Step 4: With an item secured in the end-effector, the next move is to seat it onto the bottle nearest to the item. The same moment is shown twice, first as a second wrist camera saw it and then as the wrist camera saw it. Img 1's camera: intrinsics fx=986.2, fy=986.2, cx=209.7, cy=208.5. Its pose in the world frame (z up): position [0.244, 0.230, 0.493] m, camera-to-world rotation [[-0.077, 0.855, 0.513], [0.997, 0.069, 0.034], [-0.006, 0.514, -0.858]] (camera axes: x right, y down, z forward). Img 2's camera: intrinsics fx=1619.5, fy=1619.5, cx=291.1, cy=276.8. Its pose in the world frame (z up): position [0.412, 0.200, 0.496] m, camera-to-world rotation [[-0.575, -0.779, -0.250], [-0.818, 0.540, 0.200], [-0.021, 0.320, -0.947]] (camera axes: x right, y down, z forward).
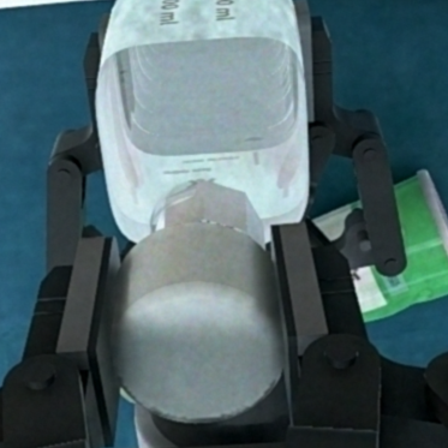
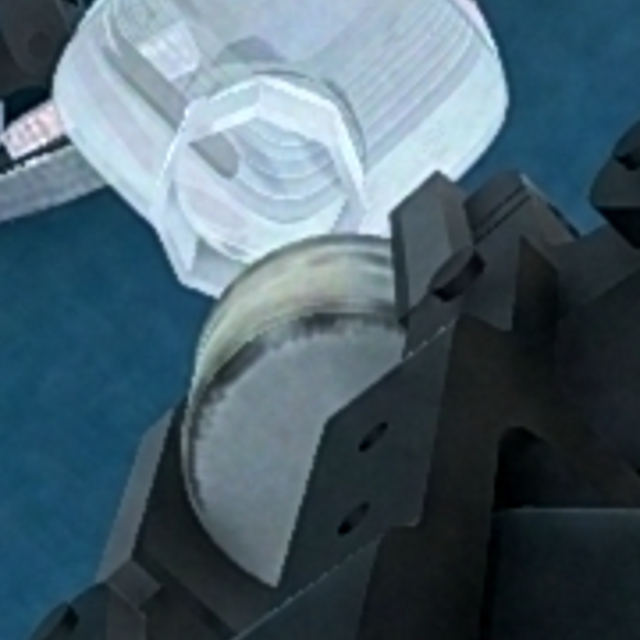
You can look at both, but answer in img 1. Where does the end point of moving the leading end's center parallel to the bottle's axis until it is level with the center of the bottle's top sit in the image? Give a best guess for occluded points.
(200, 215)

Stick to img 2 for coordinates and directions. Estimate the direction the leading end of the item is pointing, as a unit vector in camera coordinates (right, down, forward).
[0.03, -0.33, 0.94]

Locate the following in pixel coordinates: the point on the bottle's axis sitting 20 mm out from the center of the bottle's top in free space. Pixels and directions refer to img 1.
(207, 323)

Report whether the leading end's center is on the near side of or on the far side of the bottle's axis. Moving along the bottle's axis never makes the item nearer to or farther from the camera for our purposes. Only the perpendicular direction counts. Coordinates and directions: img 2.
Far side

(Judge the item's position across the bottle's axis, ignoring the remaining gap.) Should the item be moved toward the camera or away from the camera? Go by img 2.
toward the camera

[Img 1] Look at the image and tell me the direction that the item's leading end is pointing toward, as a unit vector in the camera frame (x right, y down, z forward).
[-0.01, -0.52, 0.86]

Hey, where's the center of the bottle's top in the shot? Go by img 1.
(208, 269)

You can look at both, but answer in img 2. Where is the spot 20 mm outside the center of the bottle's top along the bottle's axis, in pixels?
(249, 262)

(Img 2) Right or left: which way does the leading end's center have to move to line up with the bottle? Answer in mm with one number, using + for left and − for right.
11.1

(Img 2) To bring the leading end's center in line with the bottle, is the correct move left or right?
Left

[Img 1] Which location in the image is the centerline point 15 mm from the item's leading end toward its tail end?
(197, 339)

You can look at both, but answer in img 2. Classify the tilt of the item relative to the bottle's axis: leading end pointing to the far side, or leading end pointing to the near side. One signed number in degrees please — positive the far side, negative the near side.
-1

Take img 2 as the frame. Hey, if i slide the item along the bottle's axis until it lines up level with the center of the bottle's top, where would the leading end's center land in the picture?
(343, 288)

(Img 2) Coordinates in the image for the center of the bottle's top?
(257, 210)

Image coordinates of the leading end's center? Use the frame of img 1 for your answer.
(197, 291)

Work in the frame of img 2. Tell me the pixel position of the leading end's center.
(346, 376)

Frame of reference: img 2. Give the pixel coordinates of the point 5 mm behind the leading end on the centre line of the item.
(346, 395)

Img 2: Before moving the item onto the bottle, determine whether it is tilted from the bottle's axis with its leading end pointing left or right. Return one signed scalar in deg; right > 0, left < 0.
1

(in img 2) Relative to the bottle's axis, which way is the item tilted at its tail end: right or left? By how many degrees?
Left, 1 degree
